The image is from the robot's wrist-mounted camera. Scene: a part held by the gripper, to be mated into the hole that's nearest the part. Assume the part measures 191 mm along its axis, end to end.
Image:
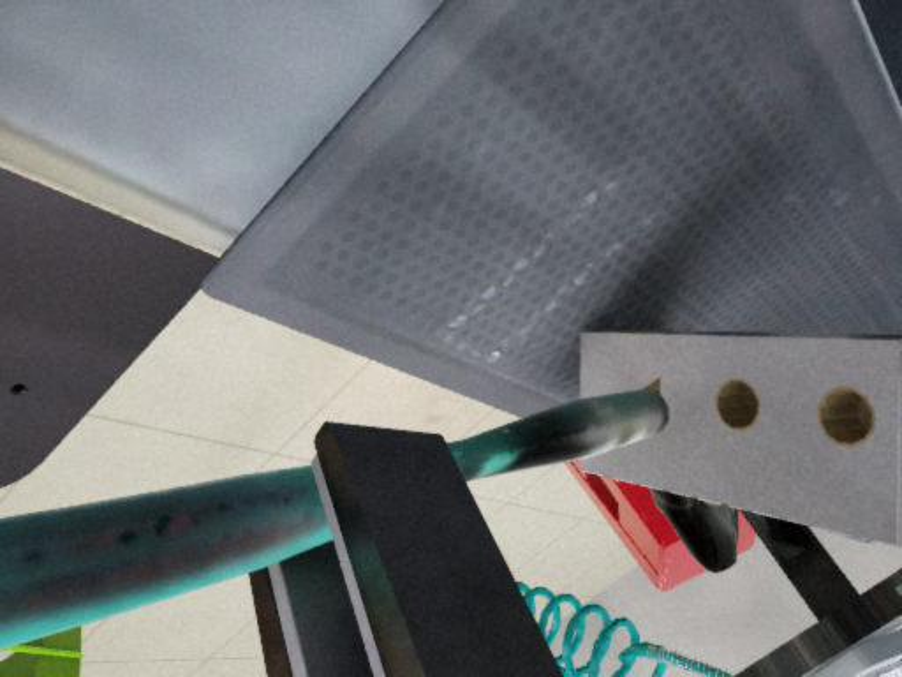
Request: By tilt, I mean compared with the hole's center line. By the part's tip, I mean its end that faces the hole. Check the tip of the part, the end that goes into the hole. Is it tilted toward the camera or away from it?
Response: Away from it
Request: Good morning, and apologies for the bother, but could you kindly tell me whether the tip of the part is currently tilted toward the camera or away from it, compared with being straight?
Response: Away
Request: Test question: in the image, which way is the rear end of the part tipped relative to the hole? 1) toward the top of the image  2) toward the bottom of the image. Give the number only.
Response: 2
